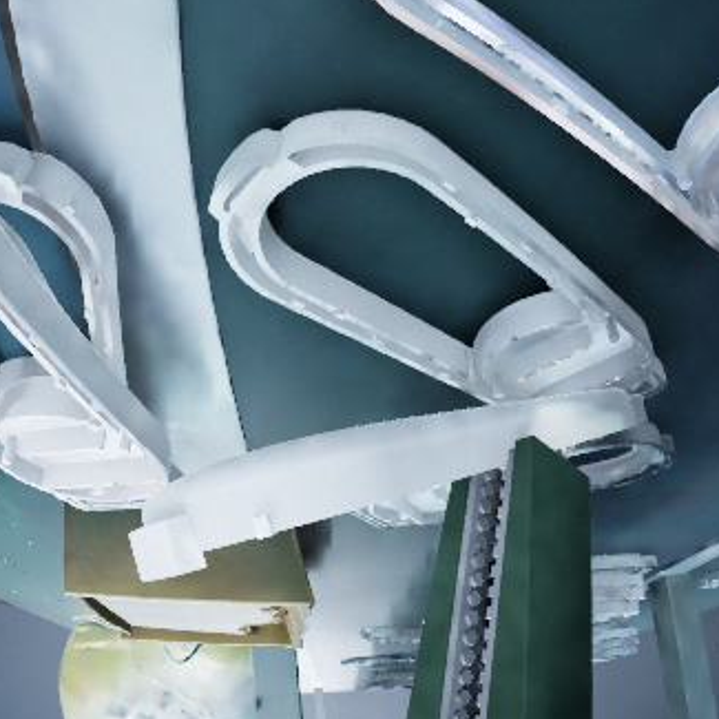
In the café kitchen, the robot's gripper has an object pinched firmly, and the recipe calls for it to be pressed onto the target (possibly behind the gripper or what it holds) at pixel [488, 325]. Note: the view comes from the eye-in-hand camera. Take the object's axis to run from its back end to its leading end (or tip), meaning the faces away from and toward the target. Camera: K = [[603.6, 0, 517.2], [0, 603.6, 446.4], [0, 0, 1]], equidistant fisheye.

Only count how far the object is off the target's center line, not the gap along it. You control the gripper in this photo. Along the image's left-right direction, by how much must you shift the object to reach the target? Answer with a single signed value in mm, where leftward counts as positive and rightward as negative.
-16.4 mm
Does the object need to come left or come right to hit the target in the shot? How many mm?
Right, 16.4 mm
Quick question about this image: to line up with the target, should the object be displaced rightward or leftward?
It should be displaced rightward.
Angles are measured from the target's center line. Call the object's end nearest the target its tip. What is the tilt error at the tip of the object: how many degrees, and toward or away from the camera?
22.6° toward the camera
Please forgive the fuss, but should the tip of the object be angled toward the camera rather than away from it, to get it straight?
No
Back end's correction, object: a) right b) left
b
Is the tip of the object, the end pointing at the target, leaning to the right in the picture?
No
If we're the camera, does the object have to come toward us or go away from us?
away from us
